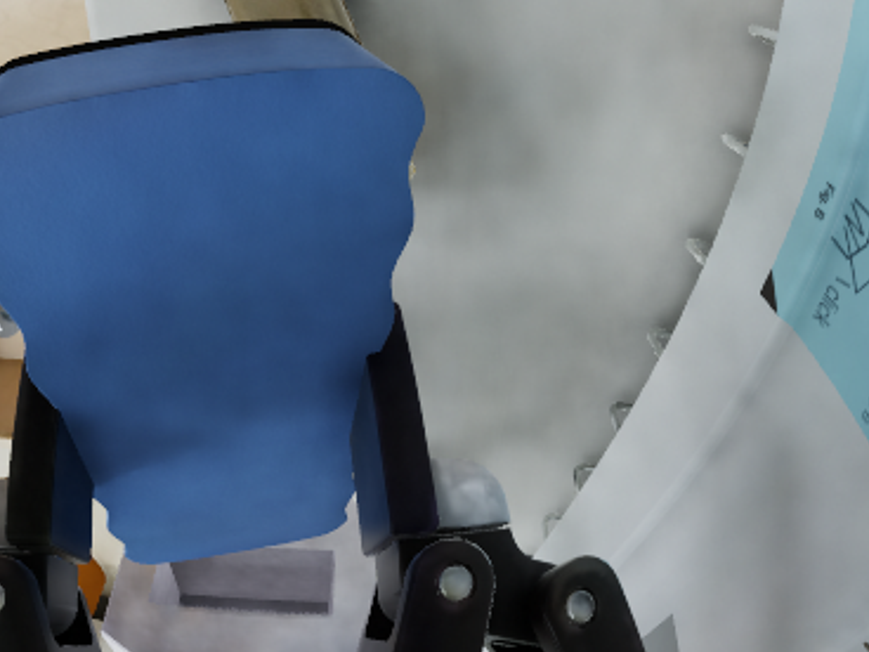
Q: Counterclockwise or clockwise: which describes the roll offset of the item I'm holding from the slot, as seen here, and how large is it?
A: Counterclockwise, 16°.

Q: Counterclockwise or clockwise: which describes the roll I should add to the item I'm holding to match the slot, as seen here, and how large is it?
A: Clockwise, 16°.

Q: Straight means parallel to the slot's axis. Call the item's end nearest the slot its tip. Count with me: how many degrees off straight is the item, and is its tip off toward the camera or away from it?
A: 9 degrees, away from the camera.

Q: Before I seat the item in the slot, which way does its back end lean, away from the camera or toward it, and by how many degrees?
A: Toward the camera, by 9 degrees.

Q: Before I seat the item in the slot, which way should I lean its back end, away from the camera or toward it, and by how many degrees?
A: Away from the camera, by 9 degrees.
